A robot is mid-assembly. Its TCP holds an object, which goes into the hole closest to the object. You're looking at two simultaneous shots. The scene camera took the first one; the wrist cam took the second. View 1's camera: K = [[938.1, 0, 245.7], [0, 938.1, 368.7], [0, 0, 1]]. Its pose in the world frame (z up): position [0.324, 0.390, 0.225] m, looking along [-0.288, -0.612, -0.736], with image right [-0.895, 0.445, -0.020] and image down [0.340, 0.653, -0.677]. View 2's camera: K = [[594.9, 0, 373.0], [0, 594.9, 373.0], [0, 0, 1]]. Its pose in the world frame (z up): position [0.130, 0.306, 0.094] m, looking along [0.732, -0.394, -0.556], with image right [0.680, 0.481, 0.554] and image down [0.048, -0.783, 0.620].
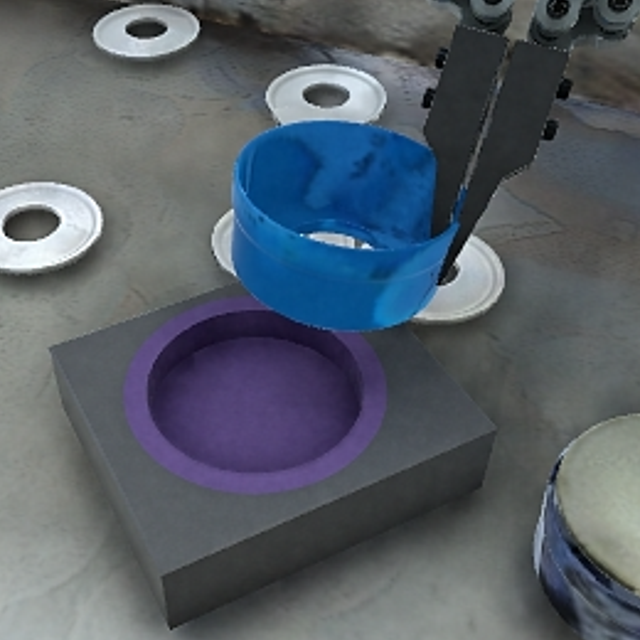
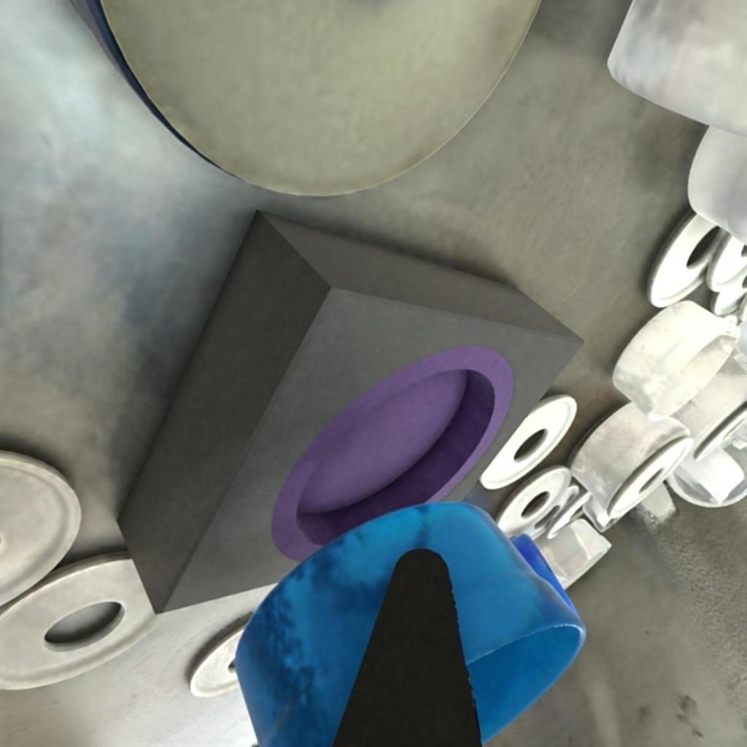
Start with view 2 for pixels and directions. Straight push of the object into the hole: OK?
No. Swing the object's back end 4.5 degrees to the right and 5.8 degrees further from the camera, pivoting on its leading end. Shift the object 23 mm to the right and 18 mm further from the camera. Then slide it straight in.
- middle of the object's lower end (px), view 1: (333, 267)
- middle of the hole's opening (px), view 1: (254, 385)
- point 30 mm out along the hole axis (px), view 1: (253, 308)
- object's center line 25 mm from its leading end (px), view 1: (349, 190)
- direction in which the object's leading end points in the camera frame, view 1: [-0.09, 0.72, 0.69]
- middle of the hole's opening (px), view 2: (402, 463)
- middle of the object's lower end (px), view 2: (369, 592)
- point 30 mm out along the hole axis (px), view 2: (479, 556)
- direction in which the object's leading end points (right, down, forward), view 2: [-0.46, -0.61, 0.64]
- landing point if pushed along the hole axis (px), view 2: (304, 495)
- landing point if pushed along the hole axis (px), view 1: (329, 335)
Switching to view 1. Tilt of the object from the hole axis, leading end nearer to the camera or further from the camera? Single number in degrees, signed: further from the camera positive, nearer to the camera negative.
-3.7
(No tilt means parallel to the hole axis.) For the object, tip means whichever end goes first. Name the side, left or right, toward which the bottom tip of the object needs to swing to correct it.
right
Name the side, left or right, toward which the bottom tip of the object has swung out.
left
